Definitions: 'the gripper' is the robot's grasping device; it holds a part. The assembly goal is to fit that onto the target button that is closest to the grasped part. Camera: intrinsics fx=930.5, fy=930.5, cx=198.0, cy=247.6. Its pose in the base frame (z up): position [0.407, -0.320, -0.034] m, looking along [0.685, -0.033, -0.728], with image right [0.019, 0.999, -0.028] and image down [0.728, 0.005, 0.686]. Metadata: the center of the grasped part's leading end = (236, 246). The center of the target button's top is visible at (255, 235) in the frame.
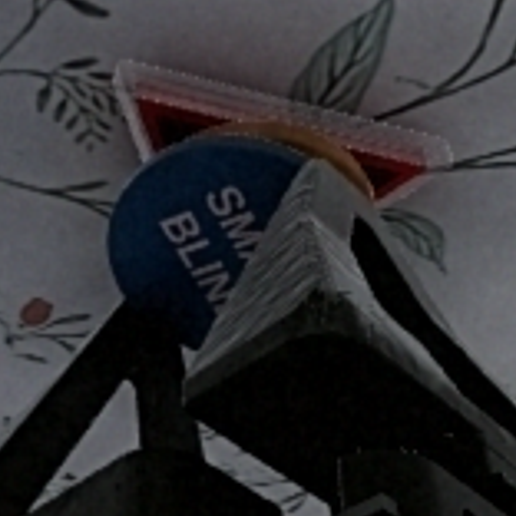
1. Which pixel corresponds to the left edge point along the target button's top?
(133, 237)
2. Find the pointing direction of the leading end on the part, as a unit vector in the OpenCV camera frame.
[0.18, -0.56, 0.81]
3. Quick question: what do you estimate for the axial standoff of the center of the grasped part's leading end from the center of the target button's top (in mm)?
7 mm
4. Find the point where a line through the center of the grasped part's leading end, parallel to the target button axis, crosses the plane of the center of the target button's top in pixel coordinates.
(236, 221)
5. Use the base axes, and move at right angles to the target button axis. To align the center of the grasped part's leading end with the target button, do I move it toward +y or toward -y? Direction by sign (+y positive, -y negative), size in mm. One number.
4
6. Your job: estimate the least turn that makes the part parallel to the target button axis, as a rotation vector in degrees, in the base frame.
[-9, 9, 0]
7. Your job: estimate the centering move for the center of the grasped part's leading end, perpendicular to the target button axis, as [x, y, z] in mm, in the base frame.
[3.9, 3.8, 0.0]
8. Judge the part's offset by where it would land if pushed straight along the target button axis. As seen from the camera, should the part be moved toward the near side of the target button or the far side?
far
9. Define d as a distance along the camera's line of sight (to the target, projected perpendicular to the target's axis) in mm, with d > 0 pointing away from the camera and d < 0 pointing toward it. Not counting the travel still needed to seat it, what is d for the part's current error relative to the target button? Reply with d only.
-4
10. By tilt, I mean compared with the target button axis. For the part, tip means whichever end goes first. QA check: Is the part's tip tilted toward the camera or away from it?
The tip is tilted 9° away from the camera.
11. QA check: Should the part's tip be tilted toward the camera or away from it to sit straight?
The tip should be tilted 9° toward the camera.
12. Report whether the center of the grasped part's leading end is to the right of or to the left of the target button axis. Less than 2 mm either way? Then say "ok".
Left
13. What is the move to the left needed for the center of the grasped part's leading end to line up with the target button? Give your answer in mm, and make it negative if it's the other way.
-4
